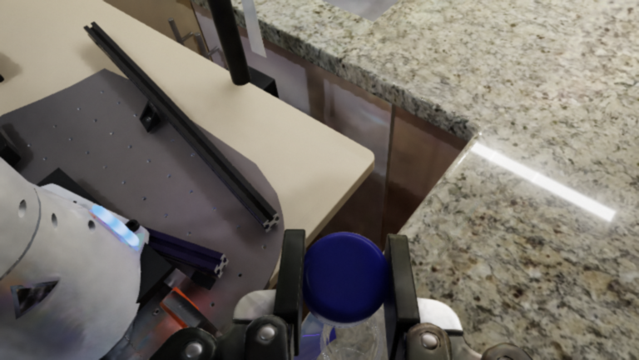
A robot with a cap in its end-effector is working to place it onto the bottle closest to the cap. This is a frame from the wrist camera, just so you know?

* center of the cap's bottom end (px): (341, 286)
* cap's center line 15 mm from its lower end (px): (344, 278)
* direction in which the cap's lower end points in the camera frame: [0.00, 0.42, 0.91]
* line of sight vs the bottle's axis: 14°
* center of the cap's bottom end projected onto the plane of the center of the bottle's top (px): (345, 317)
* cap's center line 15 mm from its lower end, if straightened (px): (340, 271)

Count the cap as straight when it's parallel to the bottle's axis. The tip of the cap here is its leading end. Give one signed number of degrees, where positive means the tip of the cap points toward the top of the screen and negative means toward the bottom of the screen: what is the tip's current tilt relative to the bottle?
9

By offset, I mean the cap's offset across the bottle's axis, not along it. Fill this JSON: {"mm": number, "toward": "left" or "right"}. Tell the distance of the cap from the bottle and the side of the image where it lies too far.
{"mm": 2.4, "toward": "left"}

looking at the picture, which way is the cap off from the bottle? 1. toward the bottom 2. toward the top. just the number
2

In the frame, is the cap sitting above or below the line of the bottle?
Above
